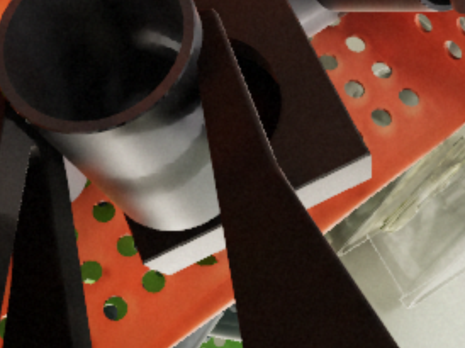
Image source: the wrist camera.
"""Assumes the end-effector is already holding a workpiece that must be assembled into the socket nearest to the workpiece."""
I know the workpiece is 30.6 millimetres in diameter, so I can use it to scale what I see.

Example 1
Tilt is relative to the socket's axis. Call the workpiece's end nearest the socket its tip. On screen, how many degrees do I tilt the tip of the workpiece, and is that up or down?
5°, up

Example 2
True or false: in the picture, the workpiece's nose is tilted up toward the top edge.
False

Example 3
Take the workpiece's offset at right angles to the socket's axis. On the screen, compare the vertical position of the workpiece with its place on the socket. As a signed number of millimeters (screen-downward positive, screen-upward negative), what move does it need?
-13.7 mm

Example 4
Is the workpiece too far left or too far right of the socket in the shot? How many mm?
Left, 5.2 mm

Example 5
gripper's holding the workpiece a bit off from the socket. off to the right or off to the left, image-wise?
to the left
